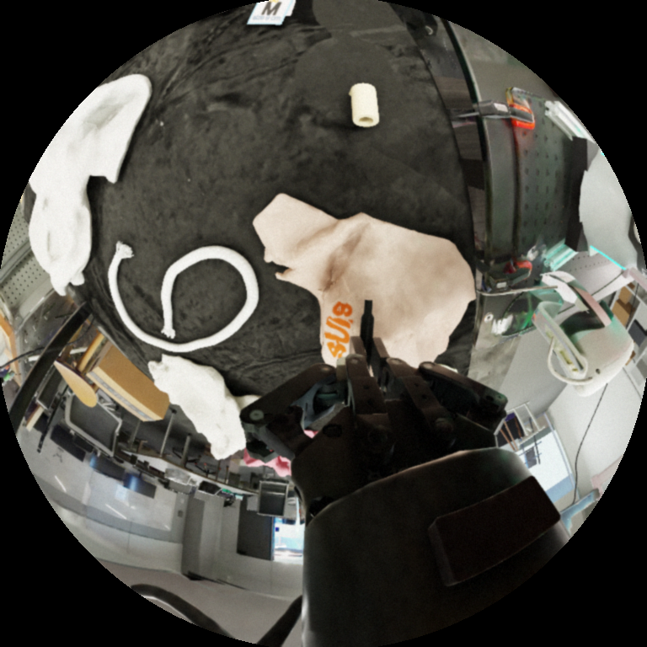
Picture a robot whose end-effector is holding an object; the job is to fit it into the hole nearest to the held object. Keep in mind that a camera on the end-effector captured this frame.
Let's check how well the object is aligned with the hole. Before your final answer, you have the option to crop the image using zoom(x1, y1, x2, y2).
zoom(230, 90, 540, 400)
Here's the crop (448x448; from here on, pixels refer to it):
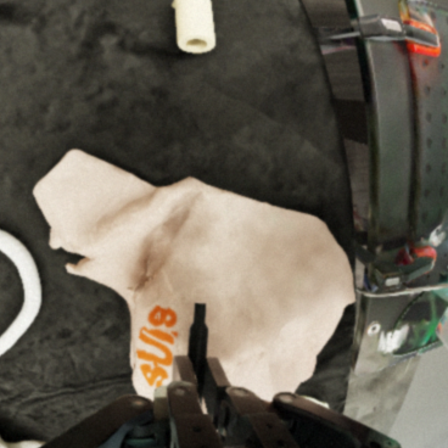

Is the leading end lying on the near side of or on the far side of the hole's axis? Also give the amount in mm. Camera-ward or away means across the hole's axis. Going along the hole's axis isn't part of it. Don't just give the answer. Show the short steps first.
Leading end at [200, 302], hole at [196, 44]
Gap along the axis ≈ 140.8 mm
Pushed straight in, it lands at [196, 38]
Its miss has a component of 5.9 px to the near side
Scale that way ≈ 0.93 px/mm
Offset = 5.9 / 0.93 = 6.3 mm
=> Near side, 6.3 mm
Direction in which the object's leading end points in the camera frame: [0.01, -0.96, -0.27]
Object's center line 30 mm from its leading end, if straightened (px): [197, 358]
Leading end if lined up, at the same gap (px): [200, 299]
